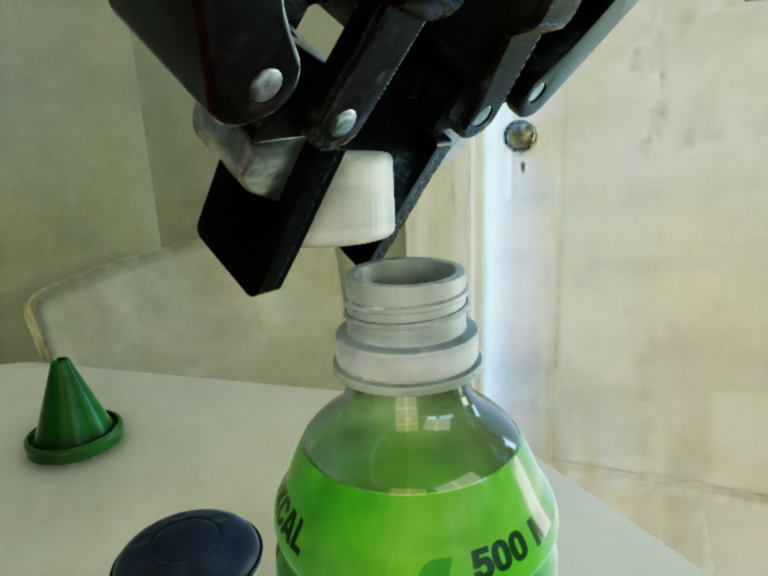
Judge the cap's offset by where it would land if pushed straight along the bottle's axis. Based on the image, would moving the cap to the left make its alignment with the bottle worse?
Yes
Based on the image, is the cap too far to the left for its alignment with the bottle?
Yes
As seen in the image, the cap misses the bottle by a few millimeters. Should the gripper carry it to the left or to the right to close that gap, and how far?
To the right, 16.4 mm
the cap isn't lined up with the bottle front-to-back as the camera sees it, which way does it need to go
forward, toward the camera
